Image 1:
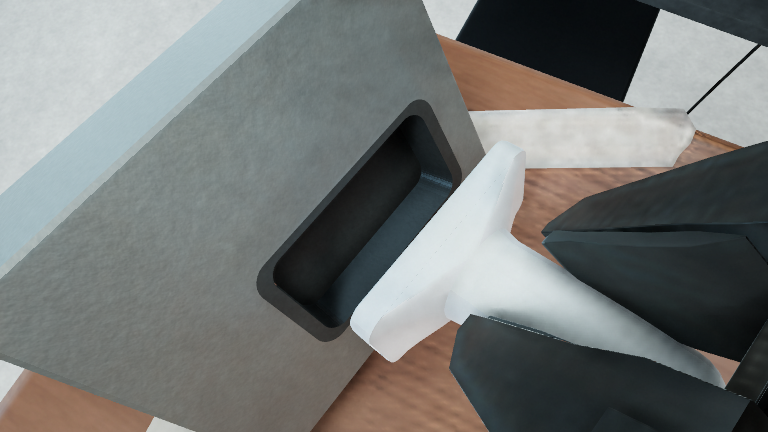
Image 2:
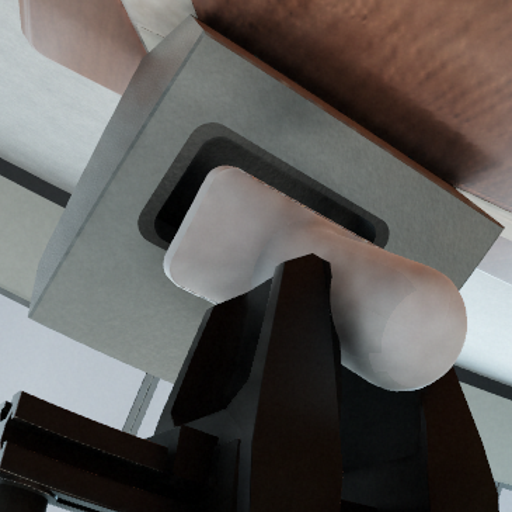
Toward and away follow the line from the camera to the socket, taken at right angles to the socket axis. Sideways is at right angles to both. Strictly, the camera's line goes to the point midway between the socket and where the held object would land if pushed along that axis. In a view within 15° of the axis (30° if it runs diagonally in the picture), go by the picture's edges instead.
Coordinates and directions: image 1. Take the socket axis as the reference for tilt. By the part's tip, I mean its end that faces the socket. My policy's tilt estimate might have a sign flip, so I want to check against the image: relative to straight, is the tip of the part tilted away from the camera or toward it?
The tip is tilted toward the camera.
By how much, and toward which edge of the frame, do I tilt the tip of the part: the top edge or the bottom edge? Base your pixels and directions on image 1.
7° toward the bottom edge
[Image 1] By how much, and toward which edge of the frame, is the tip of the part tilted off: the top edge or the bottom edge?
7° toward the top edge
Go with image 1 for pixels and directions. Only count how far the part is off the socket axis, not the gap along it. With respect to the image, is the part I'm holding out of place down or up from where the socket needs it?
up
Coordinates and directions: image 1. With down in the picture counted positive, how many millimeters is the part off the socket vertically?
-1.9 mm
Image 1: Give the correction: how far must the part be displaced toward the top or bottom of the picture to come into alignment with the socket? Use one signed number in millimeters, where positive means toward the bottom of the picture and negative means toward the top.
+1.9 mm
